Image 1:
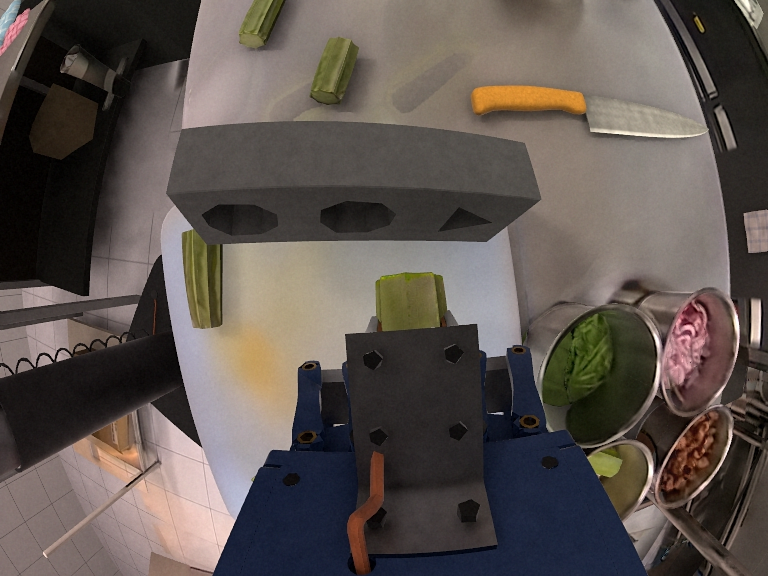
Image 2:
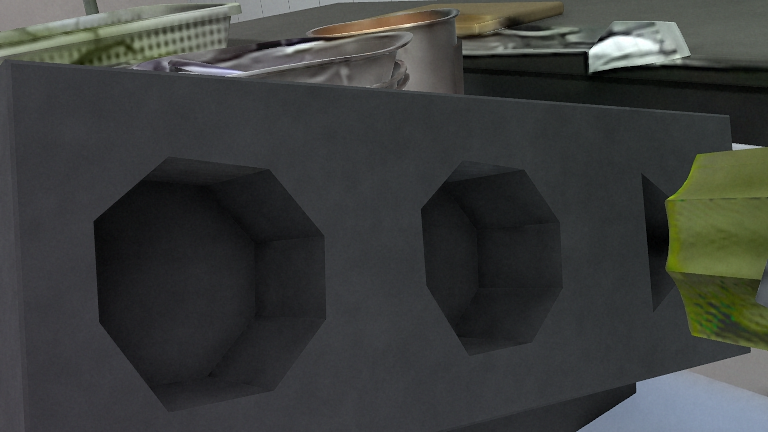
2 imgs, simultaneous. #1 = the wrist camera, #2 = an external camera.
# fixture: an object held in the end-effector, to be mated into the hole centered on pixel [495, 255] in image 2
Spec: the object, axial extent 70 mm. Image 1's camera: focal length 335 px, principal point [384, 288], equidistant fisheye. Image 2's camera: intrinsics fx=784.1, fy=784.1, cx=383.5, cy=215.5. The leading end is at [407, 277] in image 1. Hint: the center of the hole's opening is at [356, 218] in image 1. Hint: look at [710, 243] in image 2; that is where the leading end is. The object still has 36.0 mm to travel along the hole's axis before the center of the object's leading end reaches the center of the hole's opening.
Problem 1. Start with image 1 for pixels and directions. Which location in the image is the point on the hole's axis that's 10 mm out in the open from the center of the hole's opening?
[356, 234]

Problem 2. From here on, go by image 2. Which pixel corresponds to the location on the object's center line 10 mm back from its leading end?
[757, 245]

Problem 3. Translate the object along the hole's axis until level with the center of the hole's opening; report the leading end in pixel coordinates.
[575, 250]

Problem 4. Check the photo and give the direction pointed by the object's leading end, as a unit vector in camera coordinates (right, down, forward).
[-0.60, -0.01, 0.80]

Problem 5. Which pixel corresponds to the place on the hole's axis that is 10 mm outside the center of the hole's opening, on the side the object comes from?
[528, 254]

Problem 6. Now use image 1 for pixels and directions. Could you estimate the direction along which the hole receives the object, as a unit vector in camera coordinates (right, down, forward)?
[-0.07, -0.97, 0.22]

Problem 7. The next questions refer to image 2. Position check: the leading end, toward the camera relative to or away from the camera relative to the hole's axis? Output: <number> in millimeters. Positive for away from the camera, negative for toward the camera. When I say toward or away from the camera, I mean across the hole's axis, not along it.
+27.3

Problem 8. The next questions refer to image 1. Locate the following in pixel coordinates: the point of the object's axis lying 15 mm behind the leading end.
[409, 304]

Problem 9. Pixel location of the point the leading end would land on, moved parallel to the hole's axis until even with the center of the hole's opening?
[401, 219]

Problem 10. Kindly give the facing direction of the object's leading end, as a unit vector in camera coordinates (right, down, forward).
[-0.07, -0.99, 0.13]

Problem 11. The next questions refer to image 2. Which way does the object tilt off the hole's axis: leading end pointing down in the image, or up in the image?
Up

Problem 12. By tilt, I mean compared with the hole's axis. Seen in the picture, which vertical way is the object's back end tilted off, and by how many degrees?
Down, 5°

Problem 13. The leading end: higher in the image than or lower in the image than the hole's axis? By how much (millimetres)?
0.3 mm higher

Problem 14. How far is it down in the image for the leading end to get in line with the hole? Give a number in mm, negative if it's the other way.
+0.3

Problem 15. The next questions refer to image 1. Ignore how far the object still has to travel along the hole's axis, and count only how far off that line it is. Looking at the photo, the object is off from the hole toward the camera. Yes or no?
No

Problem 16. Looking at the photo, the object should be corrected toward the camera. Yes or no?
Yes
